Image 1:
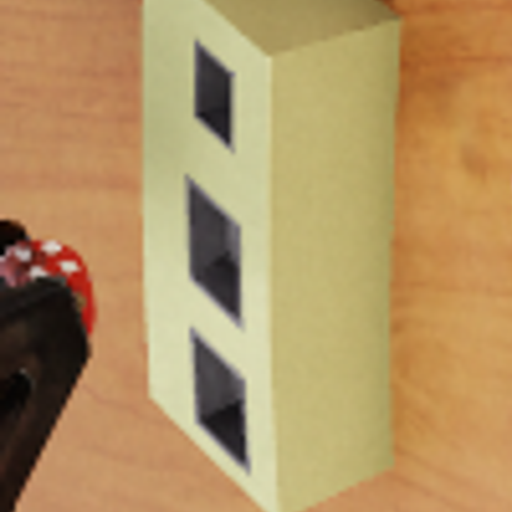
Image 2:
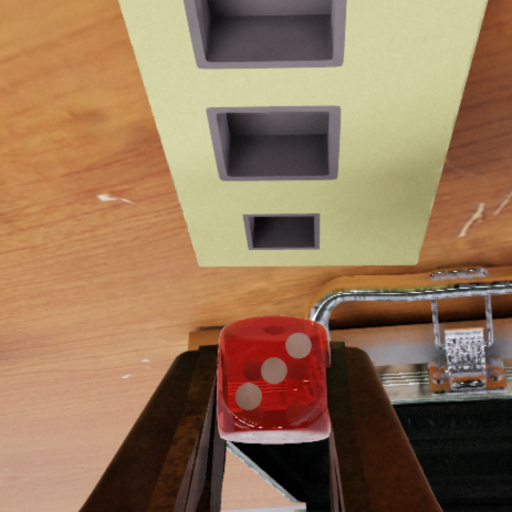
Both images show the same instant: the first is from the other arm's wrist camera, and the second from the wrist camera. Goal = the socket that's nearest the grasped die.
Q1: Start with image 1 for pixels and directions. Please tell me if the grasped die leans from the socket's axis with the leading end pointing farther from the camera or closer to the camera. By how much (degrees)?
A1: 3 deg farther
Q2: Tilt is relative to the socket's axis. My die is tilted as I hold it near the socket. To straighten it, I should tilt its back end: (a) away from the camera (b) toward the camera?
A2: a
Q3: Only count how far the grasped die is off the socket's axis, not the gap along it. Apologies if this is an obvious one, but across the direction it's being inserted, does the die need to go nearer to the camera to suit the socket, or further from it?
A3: further
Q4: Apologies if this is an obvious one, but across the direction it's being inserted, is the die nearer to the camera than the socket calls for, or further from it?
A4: nearer
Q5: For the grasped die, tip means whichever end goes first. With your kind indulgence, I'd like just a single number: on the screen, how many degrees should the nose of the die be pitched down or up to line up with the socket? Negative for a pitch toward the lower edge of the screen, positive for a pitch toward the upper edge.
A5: +6°
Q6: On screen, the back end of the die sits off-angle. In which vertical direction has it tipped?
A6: Up
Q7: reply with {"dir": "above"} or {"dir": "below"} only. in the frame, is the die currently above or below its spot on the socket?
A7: {"dir": "above"}
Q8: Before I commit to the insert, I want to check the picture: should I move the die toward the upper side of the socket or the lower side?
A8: Move it toward the lower side in the picture.
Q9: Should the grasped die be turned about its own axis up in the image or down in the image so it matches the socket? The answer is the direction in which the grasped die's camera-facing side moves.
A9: Up
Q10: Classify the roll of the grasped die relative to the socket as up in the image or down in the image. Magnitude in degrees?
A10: 2 deg down
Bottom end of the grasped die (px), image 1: [77, 294]
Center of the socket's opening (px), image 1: [214, 253]
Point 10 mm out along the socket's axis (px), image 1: [173, 268]
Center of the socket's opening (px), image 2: [276, 146]
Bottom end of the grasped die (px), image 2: [274, 328]
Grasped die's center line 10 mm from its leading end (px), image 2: [274, 396]
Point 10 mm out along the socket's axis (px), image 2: [275, 195]
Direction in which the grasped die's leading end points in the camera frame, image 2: [-0.01, -0.90, 0.43]
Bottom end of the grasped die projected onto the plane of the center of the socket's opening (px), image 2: [277, 152]
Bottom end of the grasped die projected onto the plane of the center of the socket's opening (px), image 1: [213, 243]
